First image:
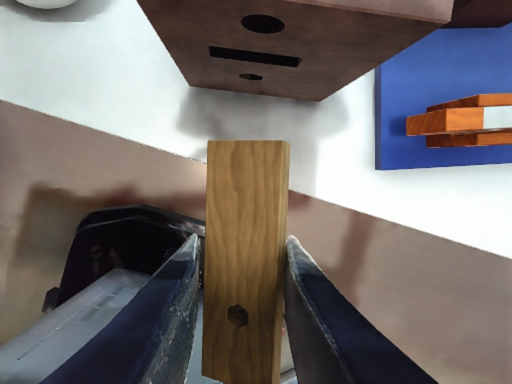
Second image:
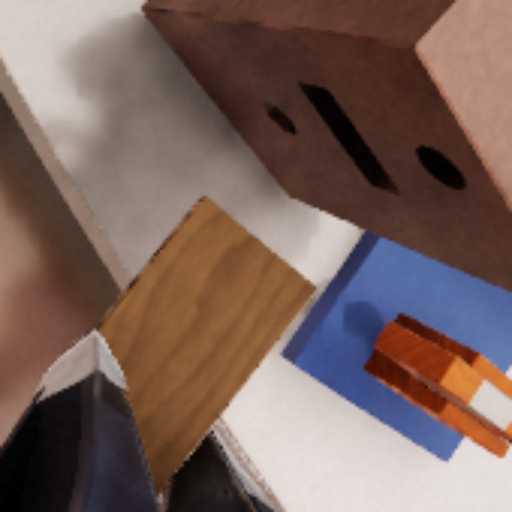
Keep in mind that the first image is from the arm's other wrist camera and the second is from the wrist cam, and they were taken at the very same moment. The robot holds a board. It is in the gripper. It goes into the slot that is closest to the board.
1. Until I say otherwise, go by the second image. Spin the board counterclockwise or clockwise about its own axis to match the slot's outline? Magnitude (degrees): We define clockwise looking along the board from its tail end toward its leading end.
27° clockwise
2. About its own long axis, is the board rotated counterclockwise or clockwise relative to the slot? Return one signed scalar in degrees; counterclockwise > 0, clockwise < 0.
27
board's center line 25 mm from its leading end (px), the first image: (245, 218)
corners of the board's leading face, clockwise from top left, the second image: (198, 198), (205, 193), (319, 288), (307, 287)
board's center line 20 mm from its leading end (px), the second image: (188, 331)
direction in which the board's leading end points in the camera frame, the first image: [0.04, -1.00, -0.07]
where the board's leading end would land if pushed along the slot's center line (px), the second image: (350, 141)
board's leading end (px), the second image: (258, 242)
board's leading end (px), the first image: (248, 141)
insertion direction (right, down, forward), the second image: [0.65, -0.70, 0.30]
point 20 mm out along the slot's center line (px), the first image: (248, 122)
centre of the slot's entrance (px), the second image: (350, 140)
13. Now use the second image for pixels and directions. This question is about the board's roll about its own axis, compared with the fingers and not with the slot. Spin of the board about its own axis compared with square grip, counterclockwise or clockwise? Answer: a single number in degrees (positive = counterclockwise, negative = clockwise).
27
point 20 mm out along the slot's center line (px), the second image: (278, 218)
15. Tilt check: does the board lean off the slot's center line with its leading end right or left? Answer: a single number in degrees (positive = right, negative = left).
-4
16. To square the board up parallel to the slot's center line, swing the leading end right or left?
right
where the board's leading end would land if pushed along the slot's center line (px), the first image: (256, 57)
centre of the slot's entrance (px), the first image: (255, 57)
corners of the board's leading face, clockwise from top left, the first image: (206, 139), (283, 139), (291, 142), (218, 142)
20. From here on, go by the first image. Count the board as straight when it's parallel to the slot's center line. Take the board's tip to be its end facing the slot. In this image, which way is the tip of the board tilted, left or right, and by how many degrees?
Left, 4 degrees
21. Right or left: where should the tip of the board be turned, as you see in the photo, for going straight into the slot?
right
